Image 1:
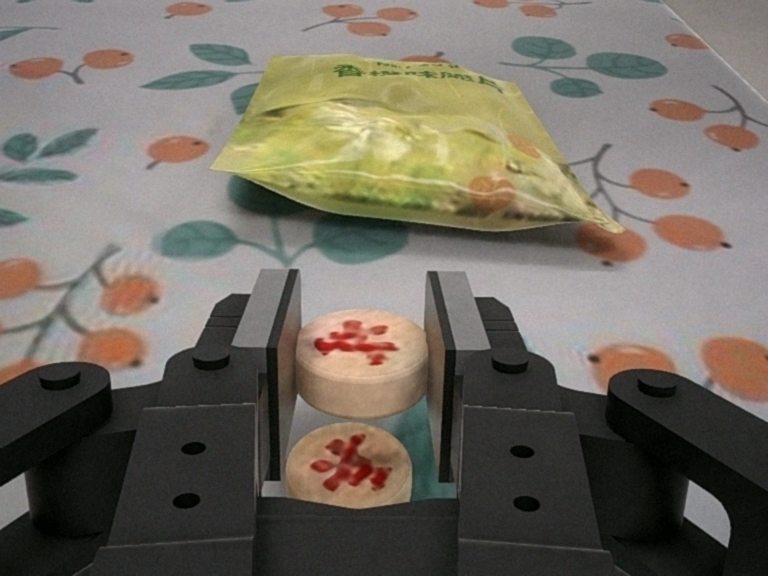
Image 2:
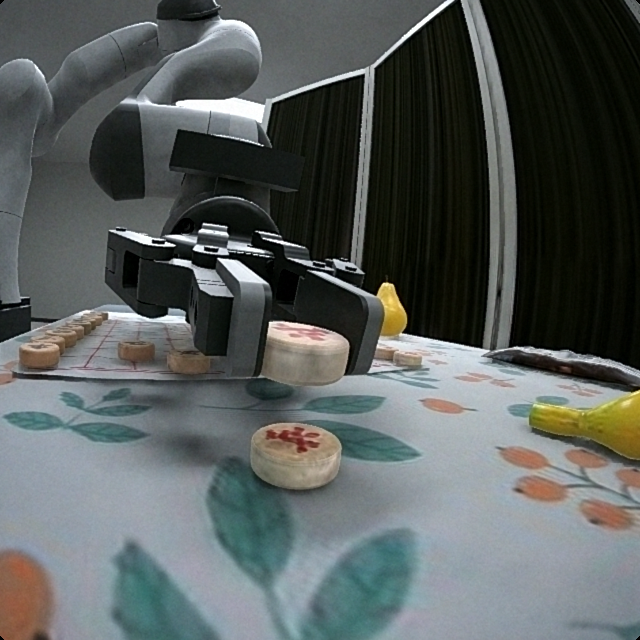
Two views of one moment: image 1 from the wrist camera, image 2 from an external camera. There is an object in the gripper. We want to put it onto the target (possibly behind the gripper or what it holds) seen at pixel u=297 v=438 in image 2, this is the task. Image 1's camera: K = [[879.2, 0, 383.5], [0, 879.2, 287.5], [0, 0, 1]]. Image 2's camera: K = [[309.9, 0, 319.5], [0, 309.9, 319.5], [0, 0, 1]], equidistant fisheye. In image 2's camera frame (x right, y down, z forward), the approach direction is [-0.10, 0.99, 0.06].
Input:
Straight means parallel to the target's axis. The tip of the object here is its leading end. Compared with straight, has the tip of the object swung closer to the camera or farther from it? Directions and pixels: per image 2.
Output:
farther
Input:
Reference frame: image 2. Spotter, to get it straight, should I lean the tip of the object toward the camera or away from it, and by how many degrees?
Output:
Toward the camera, 7°
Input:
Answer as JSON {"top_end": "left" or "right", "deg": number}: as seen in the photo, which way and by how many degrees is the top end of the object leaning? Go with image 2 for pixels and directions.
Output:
{"top_end": "right", "deg": 3}
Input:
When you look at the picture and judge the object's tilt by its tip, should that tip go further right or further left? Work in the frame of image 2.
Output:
The tip should go further right.
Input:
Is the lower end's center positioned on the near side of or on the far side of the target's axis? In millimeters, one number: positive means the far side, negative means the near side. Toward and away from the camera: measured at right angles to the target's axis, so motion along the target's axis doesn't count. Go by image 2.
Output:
-1.1
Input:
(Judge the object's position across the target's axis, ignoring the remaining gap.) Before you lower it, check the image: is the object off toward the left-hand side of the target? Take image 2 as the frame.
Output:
Yes
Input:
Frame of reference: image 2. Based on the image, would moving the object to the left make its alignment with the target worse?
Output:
Yes
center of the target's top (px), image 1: (348, 462)
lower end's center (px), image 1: (361, 384)
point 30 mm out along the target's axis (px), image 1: (349, 340)
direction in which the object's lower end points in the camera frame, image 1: [-0.02, 0.89, 0.45]
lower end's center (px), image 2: (295, 368)
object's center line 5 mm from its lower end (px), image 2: (298, 350)
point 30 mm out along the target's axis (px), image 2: (307, 329)
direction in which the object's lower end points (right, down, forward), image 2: [-0.16, 0.97, 0.17]
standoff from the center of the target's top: 20.0 mm
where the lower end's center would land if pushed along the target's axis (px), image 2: (289, 439)
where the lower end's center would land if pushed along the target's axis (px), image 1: (360, 462)
